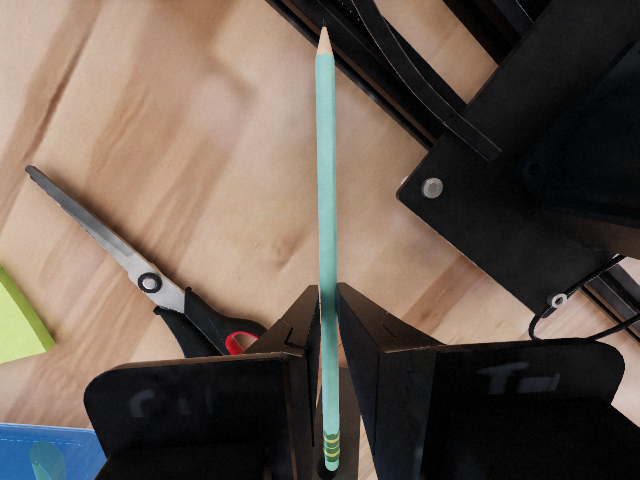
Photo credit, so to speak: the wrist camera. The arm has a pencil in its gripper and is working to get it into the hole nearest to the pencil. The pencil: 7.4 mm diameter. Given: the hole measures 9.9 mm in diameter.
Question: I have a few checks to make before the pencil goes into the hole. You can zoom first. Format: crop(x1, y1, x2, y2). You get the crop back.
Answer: crop(280, 380, 380, 480)
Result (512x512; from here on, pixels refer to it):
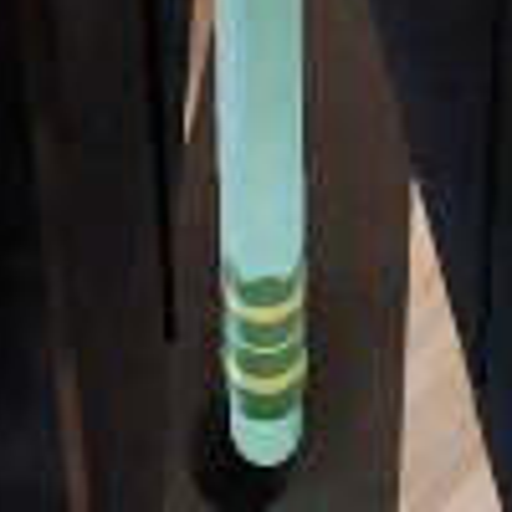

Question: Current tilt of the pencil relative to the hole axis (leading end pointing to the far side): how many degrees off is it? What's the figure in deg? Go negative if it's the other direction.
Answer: -11

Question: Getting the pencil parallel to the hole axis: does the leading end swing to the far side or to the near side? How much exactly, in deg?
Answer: 11° to the far side

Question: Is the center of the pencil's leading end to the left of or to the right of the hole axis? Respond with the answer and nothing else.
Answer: Right

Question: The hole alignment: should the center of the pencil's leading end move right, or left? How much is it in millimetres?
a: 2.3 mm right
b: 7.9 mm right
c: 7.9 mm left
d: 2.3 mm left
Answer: d

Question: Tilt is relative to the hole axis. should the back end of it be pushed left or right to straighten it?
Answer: right

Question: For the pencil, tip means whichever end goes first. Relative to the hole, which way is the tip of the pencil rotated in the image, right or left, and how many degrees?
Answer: Right, 2 degrees
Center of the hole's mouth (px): [240, 451]
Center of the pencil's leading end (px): [265, 436]
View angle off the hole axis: 30°
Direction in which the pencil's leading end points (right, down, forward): [0.02, 0.99, 0.12]
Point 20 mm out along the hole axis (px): [242, 296]
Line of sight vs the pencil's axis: 41°
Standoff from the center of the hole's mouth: 2.8 mm
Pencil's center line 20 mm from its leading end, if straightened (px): [268, 278]
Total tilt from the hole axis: 11°
